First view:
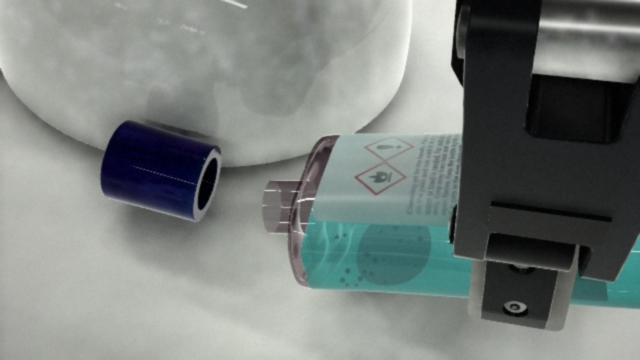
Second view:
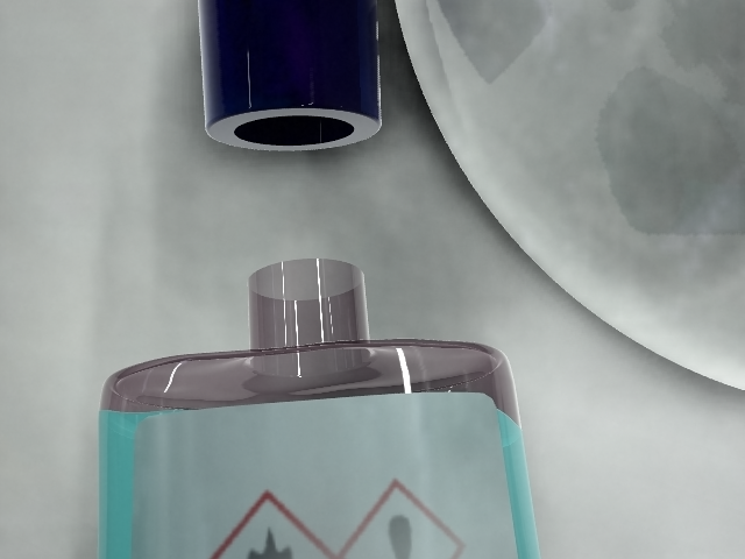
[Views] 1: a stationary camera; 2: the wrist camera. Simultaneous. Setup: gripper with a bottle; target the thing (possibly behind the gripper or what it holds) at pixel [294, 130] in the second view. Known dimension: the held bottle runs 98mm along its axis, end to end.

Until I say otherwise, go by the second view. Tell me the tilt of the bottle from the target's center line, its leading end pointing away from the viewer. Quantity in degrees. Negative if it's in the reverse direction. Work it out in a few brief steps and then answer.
If it were straight, the bottle would be seen about 87° from end-on
It's seen about 69° from end-on
Its back end leans 87 - 69 = 18° toward the viewer, so its leading end points away from the viewer
Answer: +18
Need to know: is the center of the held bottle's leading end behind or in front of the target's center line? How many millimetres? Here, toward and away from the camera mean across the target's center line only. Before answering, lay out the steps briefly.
The second view: leading end at (306, 280), target at (294, 130)
The first view: leading end at (272, 206), target at (207, 183)
Let g be the gap along the axis, d the offset away from the second view's camera, and s the offset to the right in the second view
s ≈ 0.2 mm
In the second view it looks 19.1 mm out along the axis: 0.97 g + 0.26 d = 19.1
In the first view it looks 1.6 mm across the axis (down is positive): 0.7 d - 0.71 s = 1.6
Solving: g = 19.0 mm, d = 2.5 mm
Answer: Behind, 2.5 mm
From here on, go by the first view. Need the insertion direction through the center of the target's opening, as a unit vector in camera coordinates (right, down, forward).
[-0.96, -0.25, 0.10]
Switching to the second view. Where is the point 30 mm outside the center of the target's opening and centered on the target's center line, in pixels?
(309, 366)
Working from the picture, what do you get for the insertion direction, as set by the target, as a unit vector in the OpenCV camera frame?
[-0.07, -1.00, 0.06]
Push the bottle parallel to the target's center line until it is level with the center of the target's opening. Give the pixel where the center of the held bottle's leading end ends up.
(296, 135)
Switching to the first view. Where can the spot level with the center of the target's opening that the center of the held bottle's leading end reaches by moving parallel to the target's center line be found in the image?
(207, 189)
